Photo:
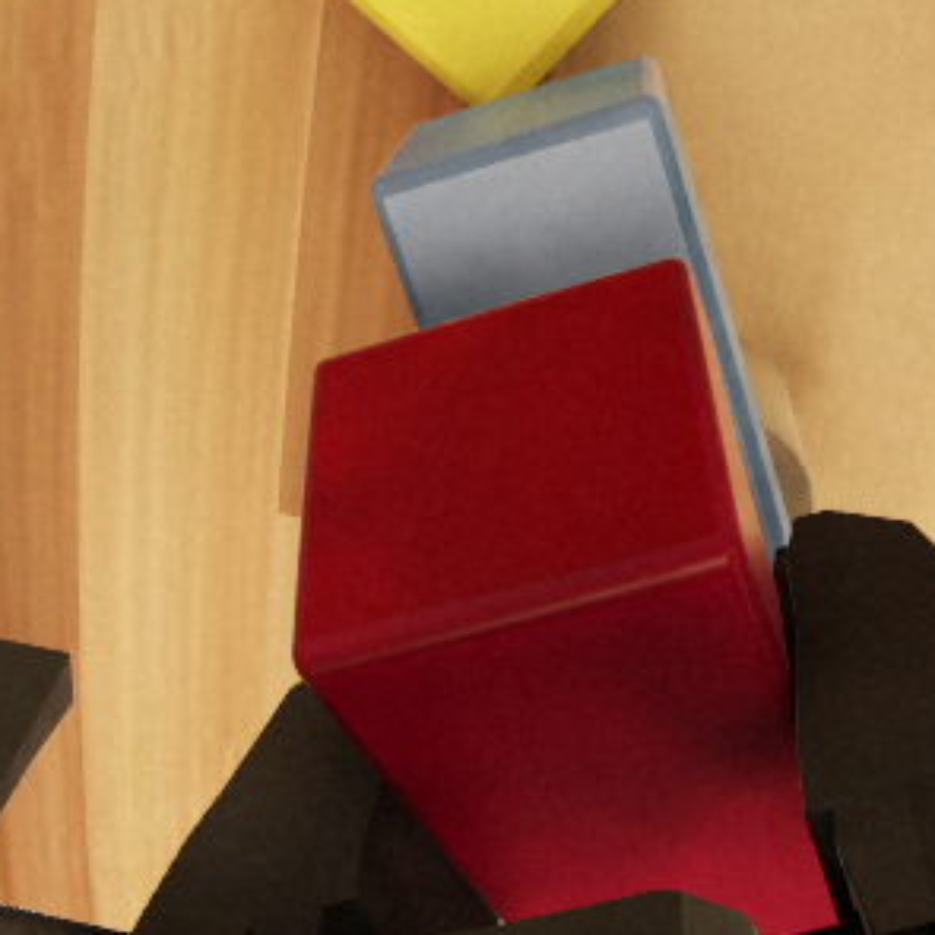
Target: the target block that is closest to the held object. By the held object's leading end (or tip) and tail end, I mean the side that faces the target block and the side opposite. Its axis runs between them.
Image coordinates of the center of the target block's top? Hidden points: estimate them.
x=606, y=441

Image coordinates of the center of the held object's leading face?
x=606, y=549

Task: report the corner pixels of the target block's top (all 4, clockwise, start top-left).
x=359, y=185, x=659, y=94, x=822, y=665, x=562, y=730

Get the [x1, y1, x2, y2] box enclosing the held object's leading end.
[309, 244, 826, 757]

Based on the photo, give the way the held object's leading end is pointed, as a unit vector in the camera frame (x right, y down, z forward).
[-0.10, -0.72, 0.69]

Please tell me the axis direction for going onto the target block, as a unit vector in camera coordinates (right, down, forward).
[0.01, -0.41, 0.91]

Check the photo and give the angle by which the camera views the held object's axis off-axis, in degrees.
50 deg

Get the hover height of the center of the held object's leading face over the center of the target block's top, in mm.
12.4 mm

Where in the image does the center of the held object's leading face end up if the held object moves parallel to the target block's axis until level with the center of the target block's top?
x=609, y=489

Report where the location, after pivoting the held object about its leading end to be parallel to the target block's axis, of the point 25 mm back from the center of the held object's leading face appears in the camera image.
x=600, y=708

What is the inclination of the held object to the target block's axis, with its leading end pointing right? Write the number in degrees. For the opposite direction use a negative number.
-7

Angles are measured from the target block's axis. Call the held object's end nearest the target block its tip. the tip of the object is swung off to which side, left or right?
left

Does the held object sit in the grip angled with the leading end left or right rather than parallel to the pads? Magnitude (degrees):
Right, 1 deg

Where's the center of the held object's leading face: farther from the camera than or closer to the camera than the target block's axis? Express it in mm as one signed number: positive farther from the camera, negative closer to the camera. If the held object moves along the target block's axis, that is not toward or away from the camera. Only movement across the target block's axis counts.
+5.0

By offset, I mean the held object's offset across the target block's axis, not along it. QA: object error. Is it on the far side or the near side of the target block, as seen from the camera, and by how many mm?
Far side, 5.0 mm

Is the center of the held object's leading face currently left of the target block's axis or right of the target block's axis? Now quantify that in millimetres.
Right, 0.5 mm

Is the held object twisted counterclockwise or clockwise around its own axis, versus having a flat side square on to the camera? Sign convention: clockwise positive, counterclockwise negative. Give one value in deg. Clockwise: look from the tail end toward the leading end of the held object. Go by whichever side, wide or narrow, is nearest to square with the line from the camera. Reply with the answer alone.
-12

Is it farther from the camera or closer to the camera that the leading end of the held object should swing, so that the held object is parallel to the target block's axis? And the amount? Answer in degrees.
Farther, 22 deg

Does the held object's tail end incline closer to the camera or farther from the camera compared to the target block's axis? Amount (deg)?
Farther, 22 deg

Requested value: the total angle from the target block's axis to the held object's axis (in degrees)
23 deg
